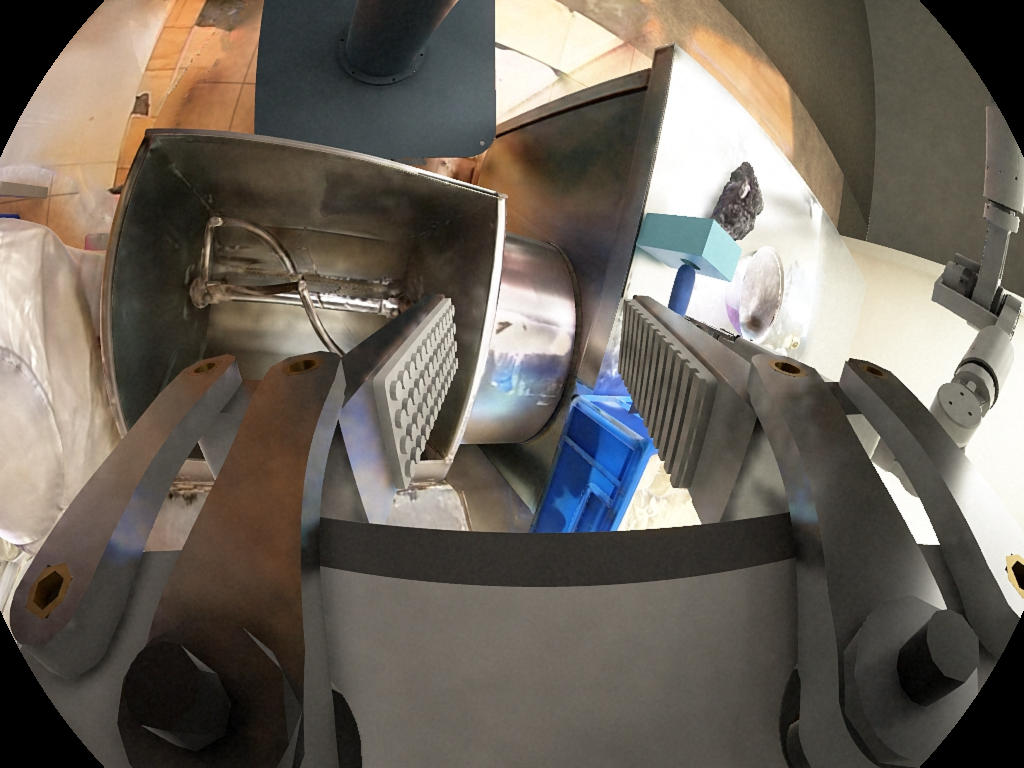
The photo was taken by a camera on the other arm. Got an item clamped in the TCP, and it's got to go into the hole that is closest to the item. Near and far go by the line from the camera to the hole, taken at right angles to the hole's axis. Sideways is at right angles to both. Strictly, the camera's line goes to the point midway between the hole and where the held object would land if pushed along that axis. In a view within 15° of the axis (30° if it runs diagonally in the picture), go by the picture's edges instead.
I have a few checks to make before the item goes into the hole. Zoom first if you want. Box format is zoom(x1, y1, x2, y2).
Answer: zoom(660, 240, 760, 340)
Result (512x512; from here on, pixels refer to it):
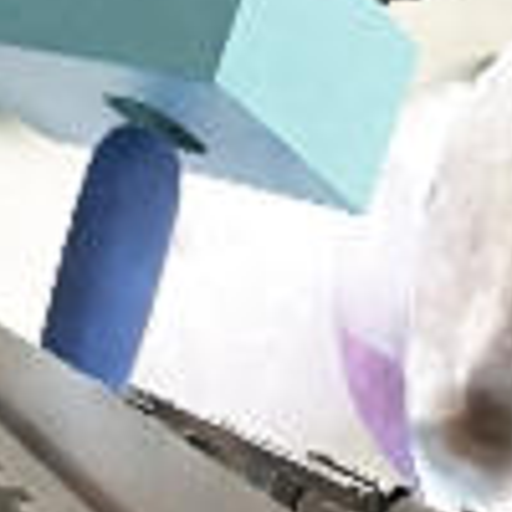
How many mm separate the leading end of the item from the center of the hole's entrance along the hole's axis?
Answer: 2 mm
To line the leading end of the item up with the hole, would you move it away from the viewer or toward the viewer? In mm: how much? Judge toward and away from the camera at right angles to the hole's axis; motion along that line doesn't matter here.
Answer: Unclear from this view: probably between 20 mm toward and 4 mm away. A closer look or another angle would help.
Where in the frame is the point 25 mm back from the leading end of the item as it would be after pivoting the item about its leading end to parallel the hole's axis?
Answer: (115, 222)
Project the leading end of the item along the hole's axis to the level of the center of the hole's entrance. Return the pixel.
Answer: (150, 123)
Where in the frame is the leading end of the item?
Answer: (148, 129)
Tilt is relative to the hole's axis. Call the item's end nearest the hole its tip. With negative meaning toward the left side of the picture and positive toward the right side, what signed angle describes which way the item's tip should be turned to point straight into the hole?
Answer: +5°
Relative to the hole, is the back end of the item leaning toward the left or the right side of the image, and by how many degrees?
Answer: Toward the right side, 5 degrees
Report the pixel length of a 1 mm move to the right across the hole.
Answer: 4.1
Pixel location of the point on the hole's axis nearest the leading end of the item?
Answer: (154, 130)
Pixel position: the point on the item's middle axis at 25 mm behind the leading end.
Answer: (123, 226)
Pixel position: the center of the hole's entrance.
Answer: (156, 125)
